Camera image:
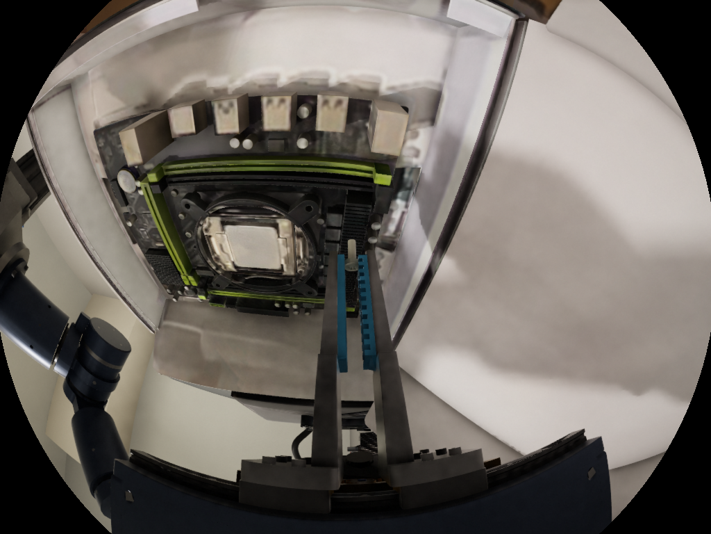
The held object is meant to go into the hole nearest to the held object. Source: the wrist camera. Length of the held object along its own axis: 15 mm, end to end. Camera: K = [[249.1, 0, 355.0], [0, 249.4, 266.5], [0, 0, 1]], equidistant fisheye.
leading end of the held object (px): (351, 240)
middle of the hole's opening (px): (308, 208)
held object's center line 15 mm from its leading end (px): (352, 267)
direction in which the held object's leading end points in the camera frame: [-0.03, -0.88, 0.47]
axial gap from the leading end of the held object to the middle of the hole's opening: 24 mm
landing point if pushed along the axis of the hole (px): (351, 212)
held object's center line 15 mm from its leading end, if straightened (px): (352, 263)
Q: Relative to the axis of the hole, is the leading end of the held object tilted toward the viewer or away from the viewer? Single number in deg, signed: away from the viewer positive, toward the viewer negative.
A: -14
